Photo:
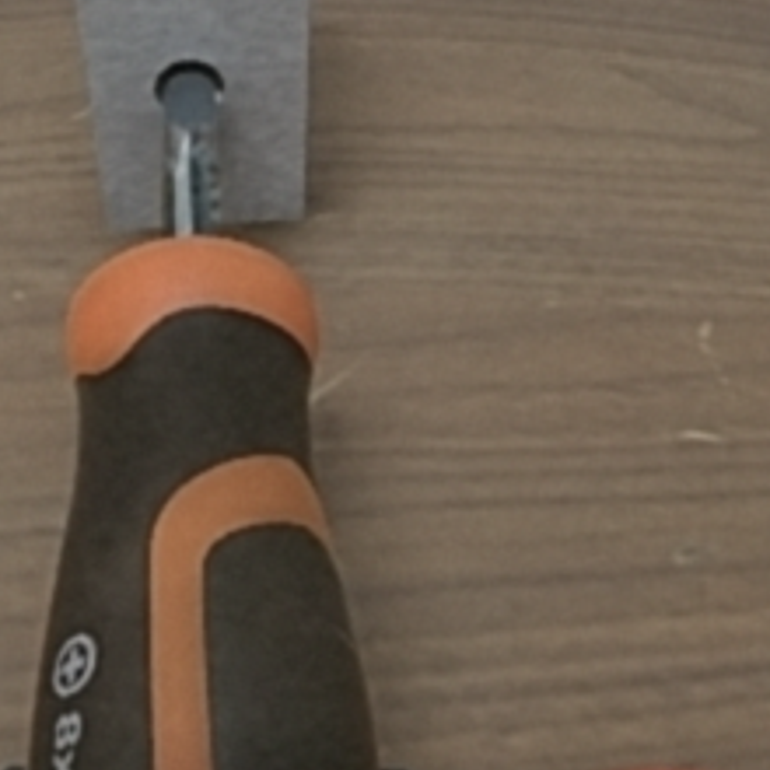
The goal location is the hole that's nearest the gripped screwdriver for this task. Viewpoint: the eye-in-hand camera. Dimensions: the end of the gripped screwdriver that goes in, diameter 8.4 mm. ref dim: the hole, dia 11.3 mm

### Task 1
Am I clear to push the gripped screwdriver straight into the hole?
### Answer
No. Swing the gripped screwdriver's tail end 2 deg to the near side, pivoting on its leading end. Then push it straight in.
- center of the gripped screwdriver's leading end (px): [190, 91]
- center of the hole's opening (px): [189, 88]
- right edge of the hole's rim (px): [224, 86]
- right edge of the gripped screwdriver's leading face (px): [215, 90]
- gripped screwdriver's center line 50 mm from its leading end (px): [192, 322]
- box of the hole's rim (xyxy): [154, 59, 224, 115]
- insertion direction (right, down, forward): [-0.08, -0.86, 0.50]
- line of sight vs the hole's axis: 35 deg
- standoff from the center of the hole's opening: 2 mm
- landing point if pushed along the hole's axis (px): [189, 86]
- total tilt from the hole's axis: 3 deg
